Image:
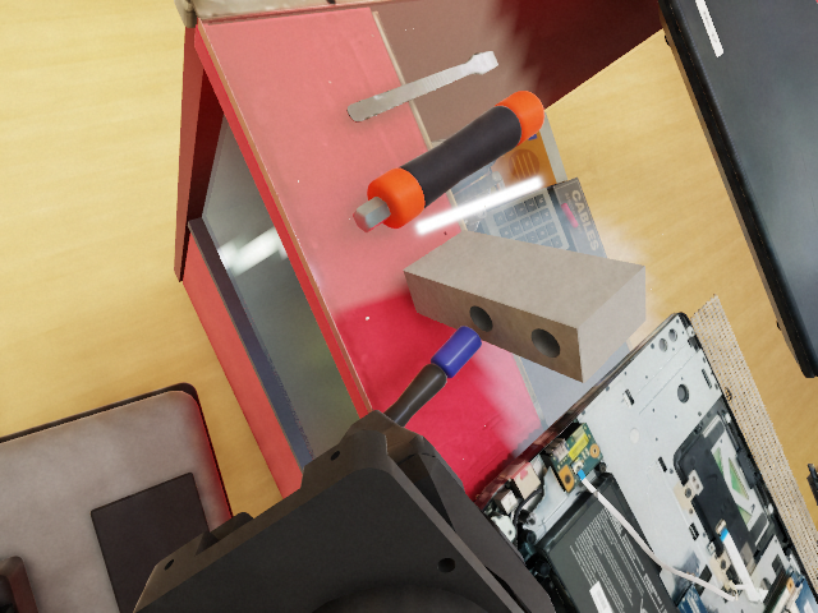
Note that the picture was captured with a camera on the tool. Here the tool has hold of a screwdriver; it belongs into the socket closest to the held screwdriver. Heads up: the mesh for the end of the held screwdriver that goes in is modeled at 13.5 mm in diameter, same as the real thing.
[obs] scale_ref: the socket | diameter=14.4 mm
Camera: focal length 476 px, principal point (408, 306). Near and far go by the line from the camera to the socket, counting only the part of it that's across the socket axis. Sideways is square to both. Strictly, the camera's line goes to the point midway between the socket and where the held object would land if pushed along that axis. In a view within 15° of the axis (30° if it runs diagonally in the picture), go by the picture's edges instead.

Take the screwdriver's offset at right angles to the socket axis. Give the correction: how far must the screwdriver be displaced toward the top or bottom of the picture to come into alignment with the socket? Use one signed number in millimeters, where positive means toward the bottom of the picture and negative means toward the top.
-3 mm

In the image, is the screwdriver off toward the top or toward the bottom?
Bottom

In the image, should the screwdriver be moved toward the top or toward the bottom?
Top

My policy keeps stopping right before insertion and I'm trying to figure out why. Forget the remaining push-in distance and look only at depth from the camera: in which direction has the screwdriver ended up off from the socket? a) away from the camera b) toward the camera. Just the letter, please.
a

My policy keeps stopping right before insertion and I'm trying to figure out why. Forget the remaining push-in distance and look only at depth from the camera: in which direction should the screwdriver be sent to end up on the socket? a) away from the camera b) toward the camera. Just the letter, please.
b

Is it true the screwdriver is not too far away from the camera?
No

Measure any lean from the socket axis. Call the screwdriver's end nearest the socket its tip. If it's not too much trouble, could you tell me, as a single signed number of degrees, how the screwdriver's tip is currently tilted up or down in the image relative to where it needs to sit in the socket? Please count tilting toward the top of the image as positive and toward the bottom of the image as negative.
+8°

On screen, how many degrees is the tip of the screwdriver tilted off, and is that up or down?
8°, up

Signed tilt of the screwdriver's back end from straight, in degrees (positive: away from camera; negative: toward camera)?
+5°
